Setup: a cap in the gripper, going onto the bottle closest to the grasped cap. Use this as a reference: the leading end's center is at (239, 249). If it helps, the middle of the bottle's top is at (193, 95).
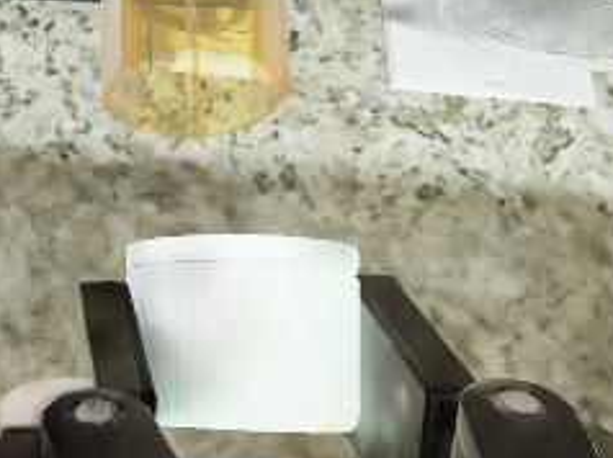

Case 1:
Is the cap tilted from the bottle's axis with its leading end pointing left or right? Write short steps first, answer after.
Leading end at (239, 249)
20 mm back along its center line: (237, 392)
If it were straight, that would be at (246, 386)
The difference has a component of 8.7 px left
At about 7.54 px/mm, that's 8.7 / 7.54 = 1.2 mm
Its rear end leans asin(1.2 / 20) = 3° that way, so its leading end points right
Answer: right

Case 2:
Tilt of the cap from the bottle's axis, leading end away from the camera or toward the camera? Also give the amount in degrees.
toward, 16 degrees

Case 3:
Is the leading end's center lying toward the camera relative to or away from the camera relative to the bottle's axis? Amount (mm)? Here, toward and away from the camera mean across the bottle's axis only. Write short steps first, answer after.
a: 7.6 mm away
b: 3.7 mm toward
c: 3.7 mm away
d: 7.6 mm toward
Leading end at (239, 249), bottle at (193, 95)
Gap along the axis ≈ 20.8 mm
Pushed straight on, it lands at (233, 119)
Its miss has a component of 26.6 px away from the camera
Scale that way ≈ 3.49 px/mm
Offset = 26.6 / 3.49 = 7.6 mm
Answer: a

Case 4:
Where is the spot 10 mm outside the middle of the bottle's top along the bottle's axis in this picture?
(195, 158)
